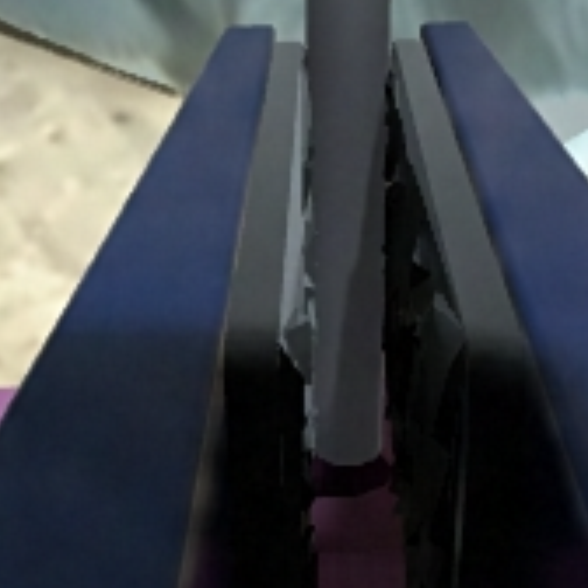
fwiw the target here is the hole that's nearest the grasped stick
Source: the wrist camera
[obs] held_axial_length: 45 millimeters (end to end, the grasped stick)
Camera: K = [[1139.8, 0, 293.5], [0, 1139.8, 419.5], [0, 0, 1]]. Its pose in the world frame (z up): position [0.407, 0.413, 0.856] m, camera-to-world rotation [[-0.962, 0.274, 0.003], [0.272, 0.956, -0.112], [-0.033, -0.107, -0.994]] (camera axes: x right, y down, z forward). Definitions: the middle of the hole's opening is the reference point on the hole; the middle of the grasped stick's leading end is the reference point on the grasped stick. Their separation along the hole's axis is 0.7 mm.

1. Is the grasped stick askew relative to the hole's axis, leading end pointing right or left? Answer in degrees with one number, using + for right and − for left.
-1.2

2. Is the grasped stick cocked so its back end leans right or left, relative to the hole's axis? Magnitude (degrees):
Right, 1.2°

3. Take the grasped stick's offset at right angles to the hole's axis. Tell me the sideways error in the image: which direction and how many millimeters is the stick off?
Right, 0.9 mm

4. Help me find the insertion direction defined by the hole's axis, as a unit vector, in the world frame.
[0.21, 0.83, -0.52]

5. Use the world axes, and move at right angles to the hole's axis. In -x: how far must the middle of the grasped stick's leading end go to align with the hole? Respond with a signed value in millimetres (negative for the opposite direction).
-1.3

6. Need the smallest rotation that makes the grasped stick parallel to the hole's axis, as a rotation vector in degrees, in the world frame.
[7, -1, 1]

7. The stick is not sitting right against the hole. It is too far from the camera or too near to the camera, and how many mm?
Too far from the camera, by 3.2 mm.

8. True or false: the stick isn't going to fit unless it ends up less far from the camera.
True

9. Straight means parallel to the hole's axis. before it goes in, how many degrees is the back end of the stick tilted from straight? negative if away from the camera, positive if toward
+7.0°
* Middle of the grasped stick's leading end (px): (347, 446)
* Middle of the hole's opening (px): (337, 470)
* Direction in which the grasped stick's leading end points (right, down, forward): [0.02, 0.85, 0.53]
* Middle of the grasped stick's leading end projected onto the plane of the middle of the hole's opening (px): (347, 453)
